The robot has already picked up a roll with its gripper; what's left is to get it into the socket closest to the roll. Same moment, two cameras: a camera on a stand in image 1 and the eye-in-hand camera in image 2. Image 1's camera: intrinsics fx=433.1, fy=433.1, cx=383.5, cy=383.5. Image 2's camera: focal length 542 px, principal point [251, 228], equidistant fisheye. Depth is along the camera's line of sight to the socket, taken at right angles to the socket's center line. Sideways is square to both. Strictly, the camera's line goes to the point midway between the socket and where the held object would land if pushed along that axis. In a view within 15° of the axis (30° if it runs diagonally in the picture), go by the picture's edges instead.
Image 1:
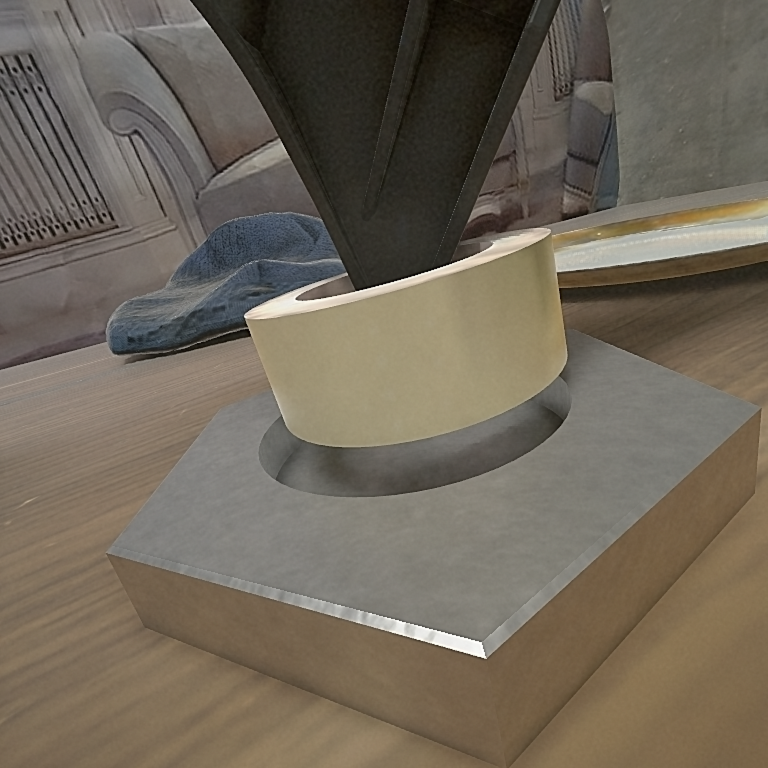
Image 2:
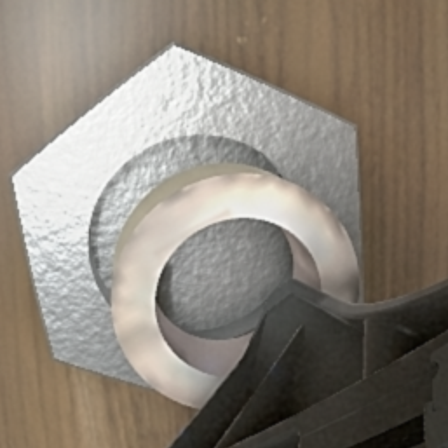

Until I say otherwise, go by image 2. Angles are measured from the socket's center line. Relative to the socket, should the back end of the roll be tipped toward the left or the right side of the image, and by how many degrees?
Toward the left side, 2.0 degrees

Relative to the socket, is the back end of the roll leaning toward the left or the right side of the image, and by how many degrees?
Toward the right side, 2.0 degrees

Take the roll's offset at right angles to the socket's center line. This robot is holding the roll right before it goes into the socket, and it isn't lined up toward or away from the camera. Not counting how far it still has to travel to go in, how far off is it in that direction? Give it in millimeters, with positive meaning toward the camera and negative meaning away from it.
-10.0 mm

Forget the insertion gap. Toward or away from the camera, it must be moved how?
Toward the camera

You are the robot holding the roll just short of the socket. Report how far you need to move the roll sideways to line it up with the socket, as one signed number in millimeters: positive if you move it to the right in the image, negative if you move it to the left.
-3.5 mm

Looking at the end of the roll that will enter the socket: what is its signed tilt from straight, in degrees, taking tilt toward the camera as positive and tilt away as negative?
-2.5°
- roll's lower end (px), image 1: [418, 373]
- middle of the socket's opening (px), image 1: [408, 406]
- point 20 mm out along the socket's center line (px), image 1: [390, 323]
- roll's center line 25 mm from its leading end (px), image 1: [393, 275]
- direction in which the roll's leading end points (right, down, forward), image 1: [0.26, 0.91, 0.33]
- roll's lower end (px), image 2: [223, 273]
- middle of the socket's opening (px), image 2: [199, 246]
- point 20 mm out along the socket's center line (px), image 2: [208, 267]
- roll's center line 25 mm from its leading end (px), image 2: [239, 300]
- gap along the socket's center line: 0.0041 m
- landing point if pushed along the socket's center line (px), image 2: [221, 268]
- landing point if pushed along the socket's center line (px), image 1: [421, 388]

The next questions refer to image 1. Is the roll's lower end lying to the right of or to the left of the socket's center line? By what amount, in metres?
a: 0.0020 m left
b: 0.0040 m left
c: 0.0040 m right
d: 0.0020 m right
c

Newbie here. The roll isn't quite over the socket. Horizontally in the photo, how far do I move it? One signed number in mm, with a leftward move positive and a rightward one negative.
+4.0 mm
